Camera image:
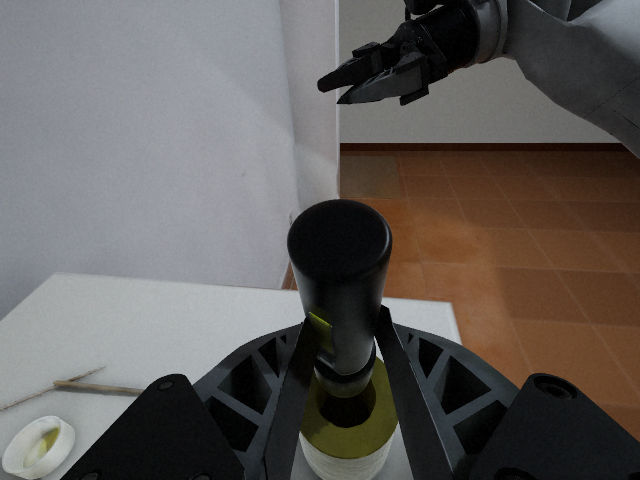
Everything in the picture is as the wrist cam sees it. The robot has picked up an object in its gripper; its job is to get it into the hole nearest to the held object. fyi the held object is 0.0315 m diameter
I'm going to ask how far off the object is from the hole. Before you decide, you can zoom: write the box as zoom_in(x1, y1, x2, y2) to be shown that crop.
zoom_in(180, 180, 460, 460)
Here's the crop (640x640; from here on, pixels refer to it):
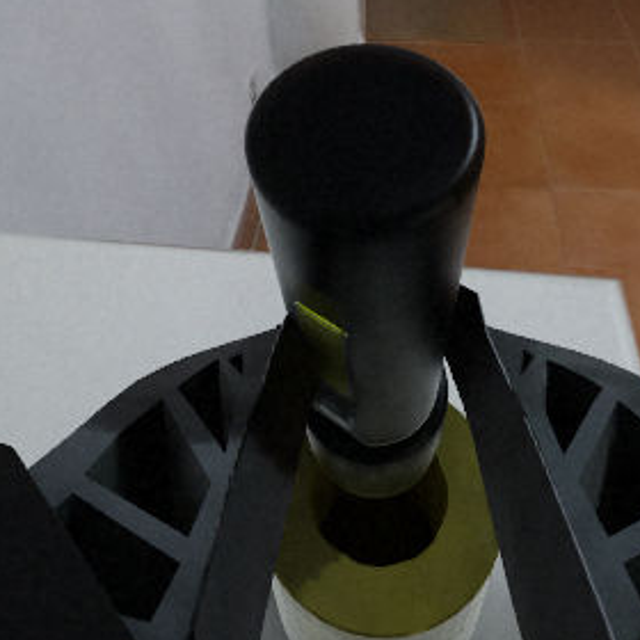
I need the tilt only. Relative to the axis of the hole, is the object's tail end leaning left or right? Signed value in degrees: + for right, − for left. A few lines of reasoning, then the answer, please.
Bottom at (373, 430)
50 mm back along its center line: (371, 357)
If it were straight, that would be at (374, 306)
The difference has a component of 2.4 px left
At about 5.21 px/mm, that's 2.4 / 5.21 = 0.5 mm
Its tail end leans asin(0.5 / 50) = 1° that way, so its bottom points right
Answer: -1
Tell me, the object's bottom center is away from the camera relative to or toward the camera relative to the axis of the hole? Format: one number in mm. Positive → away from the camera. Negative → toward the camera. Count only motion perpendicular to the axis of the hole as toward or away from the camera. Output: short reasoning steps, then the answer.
Bottom at (373, 430), hole at (377, 488)
Gap along the axis ≈ 5.9 mm
Pushed straight in, it lands at (373, 441)
Its miss has a component of 46.2 px away from the camera
Scale that way ≈ 4.13 px/mm
Offset = 46.2 / 4.13 = 11.2 mm
Answer: 11.2
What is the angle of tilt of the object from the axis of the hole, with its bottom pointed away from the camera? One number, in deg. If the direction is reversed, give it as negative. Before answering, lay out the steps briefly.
Bottom at (373, 430)
50 mm back along its center line: (371, 357)
If it were straight, that would be at (374, 306)
The difference has a component of 47.1 px toward the camera
At about 4.47 px/mm, that's 47.1 / 4.47 = 10.5 mm
Its tail end leans asin(10.5 / 50) = 12° that way, so its bottom points away from the camera
Answer: 12
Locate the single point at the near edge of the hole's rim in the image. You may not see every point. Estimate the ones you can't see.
(376, 566)
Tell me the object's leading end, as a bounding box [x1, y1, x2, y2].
[312, 368, 436, 499]
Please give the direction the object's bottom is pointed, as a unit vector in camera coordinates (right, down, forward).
[0.07, 0.61, 0.79]
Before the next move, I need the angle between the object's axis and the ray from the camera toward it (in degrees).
15°
